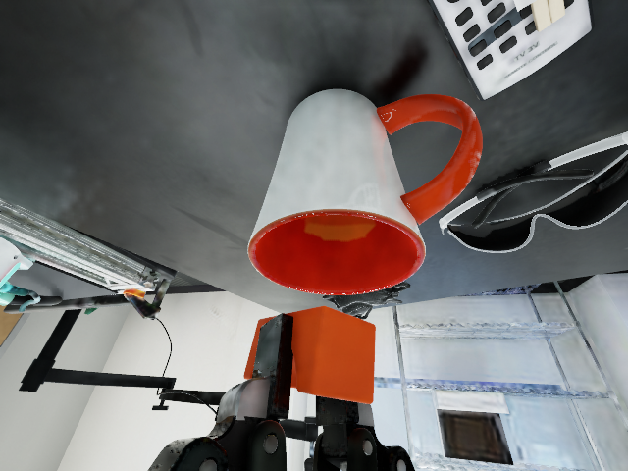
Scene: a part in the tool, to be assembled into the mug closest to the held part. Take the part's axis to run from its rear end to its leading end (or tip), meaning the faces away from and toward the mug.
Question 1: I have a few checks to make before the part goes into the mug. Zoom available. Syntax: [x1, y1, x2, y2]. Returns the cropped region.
[200, 50, 580, 430]
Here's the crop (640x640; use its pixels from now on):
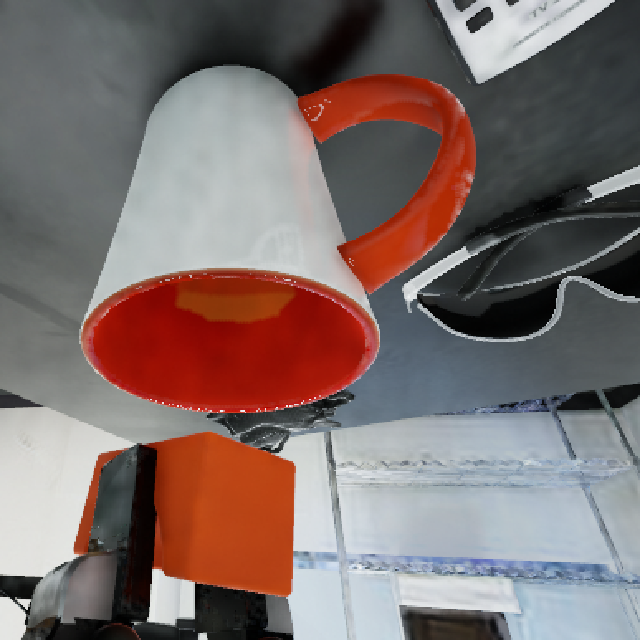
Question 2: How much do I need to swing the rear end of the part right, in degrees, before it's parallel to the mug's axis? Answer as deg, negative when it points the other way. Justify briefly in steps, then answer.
Leading end at [184, 456]
20 mm back along its center line: [172, 531]
If it were straight, that would be at [180, 532]
The difference has a component of 8.2 px left
At about 3.69 px/mm, that's 8.2 / 3.69 = 2.2 mm
Its rear end leans asin(2.2 / 20) = 6° that way, so its leading end points right
Answer: 6
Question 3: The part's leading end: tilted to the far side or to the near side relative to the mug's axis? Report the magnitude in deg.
Near side, 3°
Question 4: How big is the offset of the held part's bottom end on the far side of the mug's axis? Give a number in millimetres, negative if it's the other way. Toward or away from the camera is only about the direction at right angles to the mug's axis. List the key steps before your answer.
Leading end at [184, 456], mug at [225, 362]
Gap along the axis ≈ 26.8 mm
Pushed straight in, it lands at [189, 374]
Its miss has a component of 12.5 px to the far side
Scale that way ≈ 1.39 px/mm
Offset = 12.5 / 1.39 = 9.0 mm
Answer: 9.0
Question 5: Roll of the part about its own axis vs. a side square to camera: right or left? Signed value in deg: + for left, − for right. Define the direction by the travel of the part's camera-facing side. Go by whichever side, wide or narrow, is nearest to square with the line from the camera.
-33
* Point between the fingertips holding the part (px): [178, 471]
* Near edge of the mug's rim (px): [234, 279]
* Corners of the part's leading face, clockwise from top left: [97, 452], [208, 428], [298, 462], [170, 474]
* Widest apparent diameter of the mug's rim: 277 px
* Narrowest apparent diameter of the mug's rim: 132 px
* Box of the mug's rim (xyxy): [91, 280, 367, 411]
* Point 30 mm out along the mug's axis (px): [225, 461]
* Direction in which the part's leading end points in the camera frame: [0.16, -0.85, 0.51]
